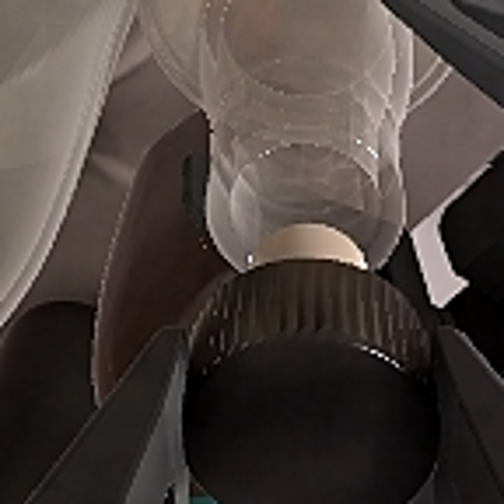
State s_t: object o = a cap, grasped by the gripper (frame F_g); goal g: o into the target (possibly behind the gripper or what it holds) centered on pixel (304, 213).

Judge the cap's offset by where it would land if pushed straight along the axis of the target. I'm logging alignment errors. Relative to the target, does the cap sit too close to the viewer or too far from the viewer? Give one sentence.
It sits too close to the viewer.
